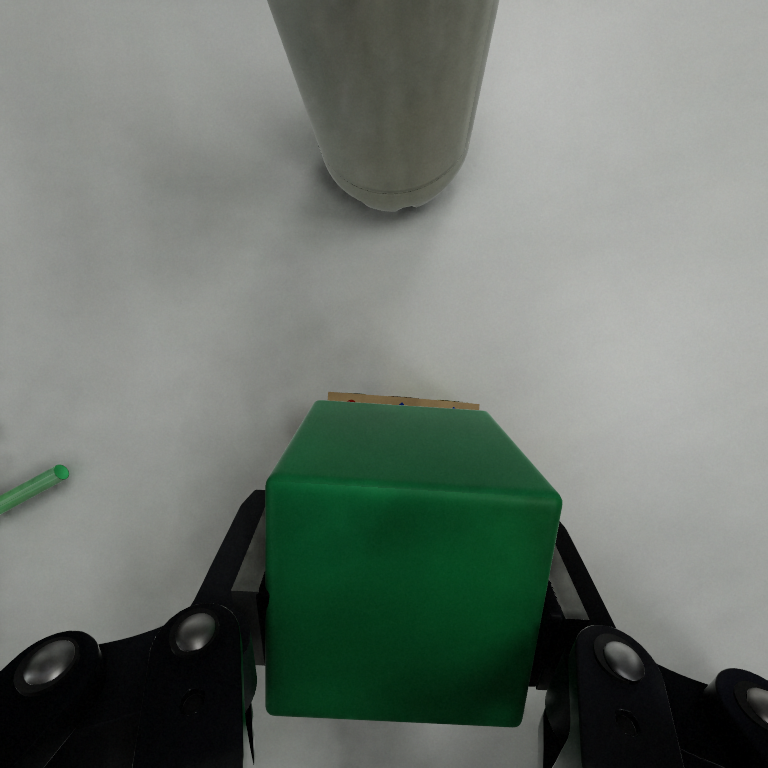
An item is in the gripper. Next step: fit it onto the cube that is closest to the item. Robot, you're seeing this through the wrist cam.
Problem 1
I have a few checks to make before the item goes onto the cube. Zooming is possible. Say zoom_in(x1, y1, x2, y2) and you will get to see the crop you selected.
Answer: zoom_in(190, 300, 560, 670)
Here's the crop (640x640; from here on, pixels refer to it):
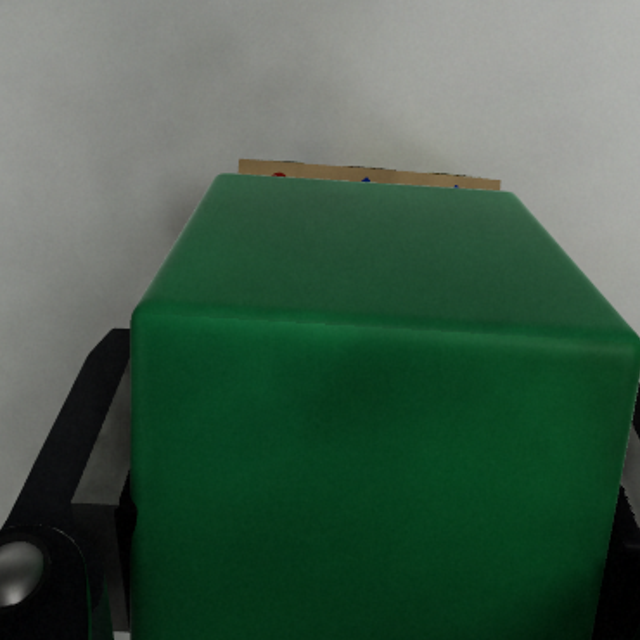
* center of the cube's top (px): (359, 301)
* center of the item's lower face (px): (355, 318)
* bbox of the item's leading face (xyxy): [206, 169, 517, 452]
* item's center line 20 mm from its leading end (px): (359, 383)
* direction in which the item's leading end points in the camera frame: [0.00, -0.23, 0.97]
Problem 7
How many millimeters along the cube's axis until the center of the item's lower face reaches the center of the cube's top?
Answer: Hard to tell from nearly end-on: roughly 8 to 23 mm. A side view would help.
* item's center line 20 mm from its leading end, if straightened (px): (349, 343)
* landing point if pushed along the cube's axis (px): (358, 301)
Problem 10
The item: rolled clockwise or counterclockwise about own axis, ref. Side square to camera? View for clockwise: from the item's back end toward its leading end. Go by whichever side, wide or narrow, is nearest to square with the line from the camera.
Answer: clockwise
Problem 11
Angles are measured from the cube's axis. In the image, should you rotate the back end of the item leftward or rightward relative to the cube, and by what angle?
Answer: Leftward, 4°
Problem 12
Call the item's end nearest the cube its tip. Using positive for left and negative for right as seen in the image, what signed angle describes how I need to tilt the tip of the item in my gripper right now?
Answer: -4°
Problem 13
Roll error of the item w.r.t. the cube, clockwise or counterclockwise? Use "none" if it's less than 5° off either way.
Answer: none
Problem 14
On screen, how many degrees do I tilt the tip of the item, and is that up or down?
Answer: 17°, down
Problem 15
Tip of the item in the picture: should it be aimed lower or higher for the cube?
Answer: lower
